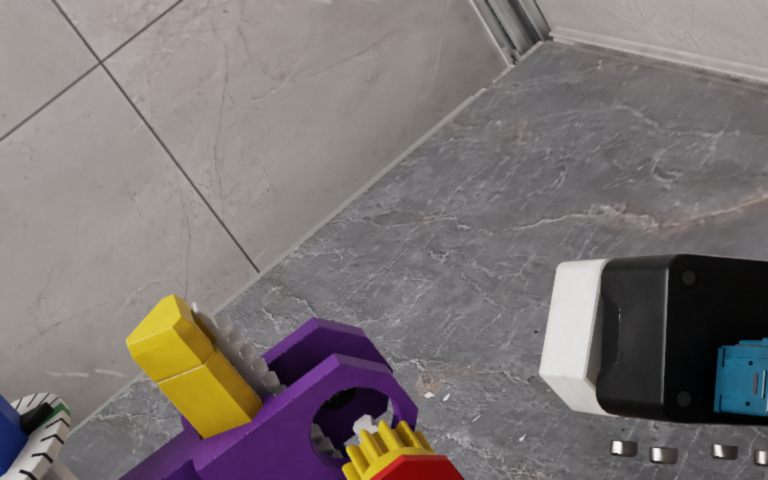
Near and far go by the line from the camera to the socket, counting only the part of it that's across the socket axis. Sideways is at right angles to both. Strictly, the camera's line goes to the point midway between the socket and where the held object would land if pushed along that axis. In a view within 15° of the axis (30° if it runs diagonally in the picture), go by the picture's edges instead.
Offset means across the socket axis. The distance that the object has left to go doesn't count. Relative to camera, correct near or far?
Near

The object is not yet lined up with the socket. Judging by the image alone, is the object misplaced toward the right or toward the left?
Toward the right
